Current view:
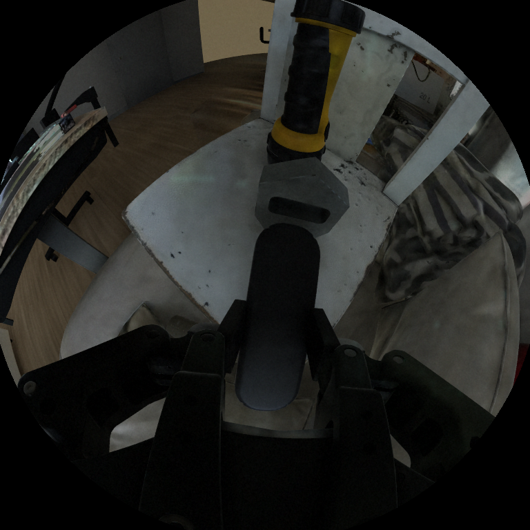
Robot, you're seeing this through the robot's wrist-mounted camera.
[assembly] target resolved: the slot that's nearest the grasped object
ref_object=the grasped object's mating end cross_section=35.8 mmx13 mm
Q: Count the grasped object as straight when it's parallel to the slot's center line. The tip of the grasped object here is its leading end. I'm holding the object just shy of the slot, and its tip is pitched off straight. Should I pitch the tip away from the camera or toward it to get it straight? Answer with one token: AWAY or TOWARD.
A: AWAY
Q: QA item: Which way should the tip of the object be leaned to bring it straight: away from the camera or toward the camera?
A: The tip should be leaned 13° away from the camera.
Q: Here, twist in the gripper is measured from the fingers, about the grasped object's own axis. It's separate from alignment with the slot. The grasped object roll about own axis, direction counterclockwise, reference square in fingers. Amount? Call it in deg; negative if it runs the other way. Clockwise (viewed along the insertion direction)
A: -10
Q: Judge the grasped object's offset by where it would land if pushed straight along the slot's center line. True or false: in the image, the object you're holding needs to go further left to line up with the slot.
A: False
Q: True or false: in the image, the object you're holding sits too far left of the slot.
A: True
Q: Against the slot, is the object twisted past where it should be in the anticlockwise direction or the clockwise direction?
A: clockwise
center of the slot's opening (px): (299, 210)
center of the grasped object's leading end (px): (290, 225)
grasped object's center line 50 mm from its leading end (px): (279, 310)
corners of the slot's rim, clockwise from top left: (270, 195), (333, 211), (322, 225), (266, 211)
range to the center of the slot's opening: 12.5 cm
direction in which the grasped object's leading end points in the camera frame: [0.15, -0.98, 0.15]
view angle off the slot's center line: 51 degrees
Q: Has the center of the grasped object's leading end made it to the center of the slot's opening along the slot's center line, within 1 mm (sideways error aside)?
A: no
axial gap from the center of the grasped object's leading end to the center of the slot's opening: 13.8 mm
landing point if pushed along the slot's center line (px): (292, 208)
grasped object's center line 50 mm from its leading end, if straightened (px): (279, 310)
